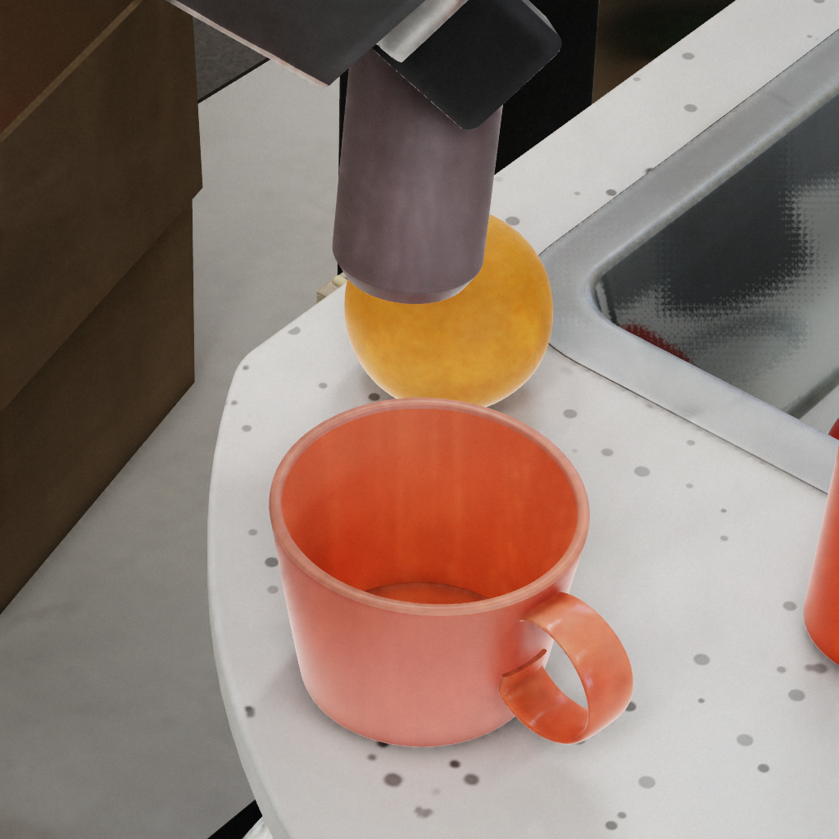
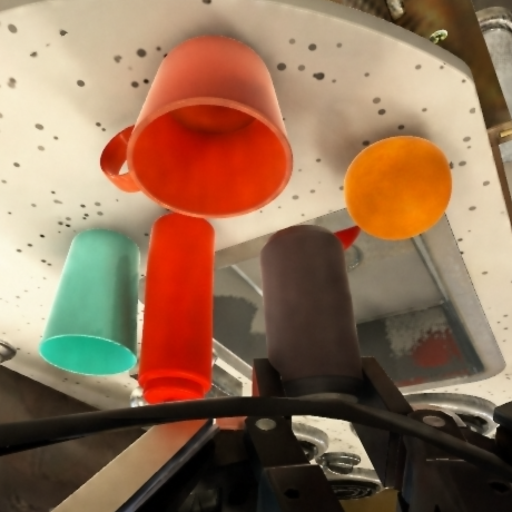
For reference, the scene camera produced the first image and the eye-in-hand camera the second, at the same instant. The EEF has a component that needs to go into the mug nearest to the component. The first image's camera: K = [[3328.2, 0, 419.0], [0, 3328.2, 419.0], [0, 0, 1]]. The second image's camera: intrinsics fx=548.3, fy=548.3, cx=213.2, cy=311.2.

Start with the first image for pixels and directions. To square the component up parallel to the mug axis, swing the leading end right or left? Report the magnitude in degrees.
Right, 3 degrees
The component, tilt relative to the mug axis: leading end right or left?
Left
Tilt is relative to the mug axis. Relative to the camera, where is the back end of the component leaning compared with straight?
Away from the camera
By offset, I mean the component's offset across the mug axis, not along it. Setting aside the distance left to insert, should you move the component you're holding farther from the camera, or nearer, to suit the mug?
Nearer
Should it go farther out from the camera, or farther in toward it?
Farther in toward the camera, 31.1 mm.
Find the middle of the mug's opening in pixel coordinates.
[430, 502]
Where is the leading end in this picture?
[405, 270]
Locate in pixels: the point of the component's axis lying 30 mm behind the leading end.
[421, 126]
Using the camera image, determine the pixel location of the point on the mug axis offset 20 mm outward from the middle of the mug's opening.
[434, 417]
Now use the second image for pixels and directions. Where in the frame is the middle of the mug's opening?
[209, 167]
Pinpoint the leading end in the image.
[299, 243]
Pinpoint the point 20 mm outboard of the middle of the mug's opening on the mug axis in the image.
[206, 211]
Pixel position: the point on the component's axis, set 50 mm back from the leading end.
[317, 389]
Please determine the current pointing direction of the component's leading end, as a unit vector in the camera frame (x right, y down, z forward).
[-0.04, -0.91, 0.41]
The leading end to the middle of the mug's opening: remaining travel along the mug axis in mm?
28.2 mm
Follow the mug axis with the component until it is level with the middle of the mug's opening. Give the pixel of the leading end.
[297, 179]
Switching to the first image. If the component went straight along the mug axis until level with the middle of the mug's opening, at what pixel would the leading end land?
[401, 389]
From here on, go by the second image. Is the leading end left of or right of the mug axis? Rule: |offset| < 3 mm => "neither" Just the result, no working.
Right
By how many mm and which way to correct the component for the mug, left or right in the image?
31.0 mm left
